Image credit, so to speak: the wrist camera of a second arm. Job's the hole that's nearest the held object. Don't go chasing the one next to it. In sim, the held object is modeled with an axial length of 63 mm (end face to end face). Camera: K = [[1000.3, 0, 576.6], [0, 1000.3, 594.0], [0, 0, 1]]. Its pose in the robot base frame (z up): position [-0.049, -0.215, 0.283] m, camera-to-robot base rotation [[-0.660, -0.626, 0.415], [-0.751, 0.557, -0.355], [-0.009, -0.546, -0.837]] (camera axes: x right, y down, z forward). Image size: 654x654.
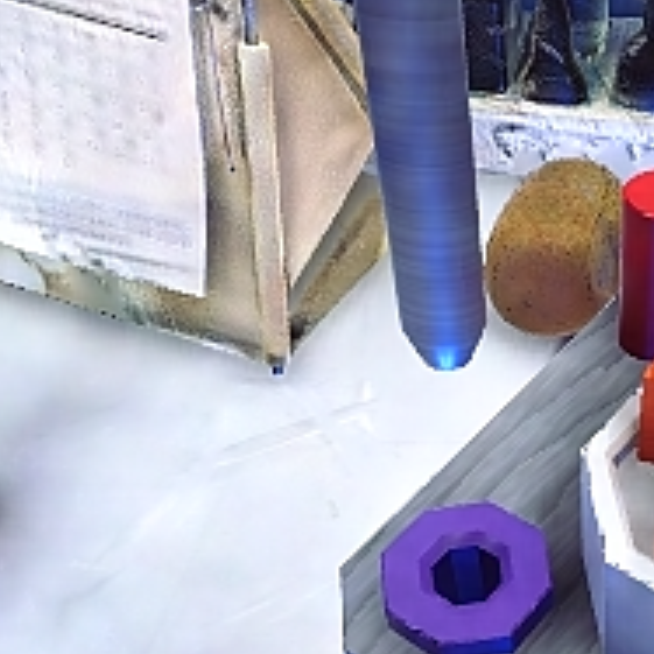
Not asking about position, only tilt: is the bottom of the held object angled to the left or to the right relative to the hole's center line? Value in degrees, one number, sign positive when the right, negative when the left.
-2
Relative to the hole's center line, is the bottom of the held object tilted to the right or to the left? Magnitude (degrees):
2° left
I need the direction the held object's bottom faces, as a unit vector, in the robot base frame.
[-0.19, 0.16, -0.97]
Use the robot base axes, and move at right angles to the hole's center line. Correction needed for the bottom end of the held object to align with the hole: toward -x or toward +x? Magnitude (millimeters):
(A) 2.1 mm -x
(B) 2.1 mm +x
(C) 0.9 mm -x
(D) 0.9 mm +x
D
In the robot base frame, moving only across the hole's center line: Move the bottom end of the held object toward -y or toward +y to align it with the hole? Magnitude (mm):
1.4 mm +y
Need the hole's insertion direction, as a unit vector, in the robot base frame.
[0.00, 0.00, -1.00]
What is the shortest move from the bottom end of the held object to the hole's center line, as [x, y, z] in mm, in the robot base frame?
[0.9, 1.4, 0.0]
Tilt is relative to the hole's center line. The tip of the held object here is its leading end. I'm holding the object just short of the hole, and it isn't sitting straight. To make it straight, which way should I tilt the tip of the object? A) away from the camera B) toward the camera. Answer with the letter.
A
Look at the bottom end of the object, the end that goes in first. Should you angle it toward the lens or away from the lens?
away
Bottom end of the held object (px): (448, 360)
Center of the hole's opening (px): (465, 568)
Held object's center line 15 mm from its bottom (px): (427, 176)
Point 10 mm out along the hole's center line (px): (455, 511)
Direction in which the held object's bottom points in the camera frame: [0.01, 0.73, 0.68]
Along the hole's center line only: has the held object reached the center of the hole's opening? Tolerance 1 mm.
No
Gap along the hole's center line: 30.0 mm
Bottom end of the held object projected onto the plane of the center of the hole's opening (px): (480, 566)
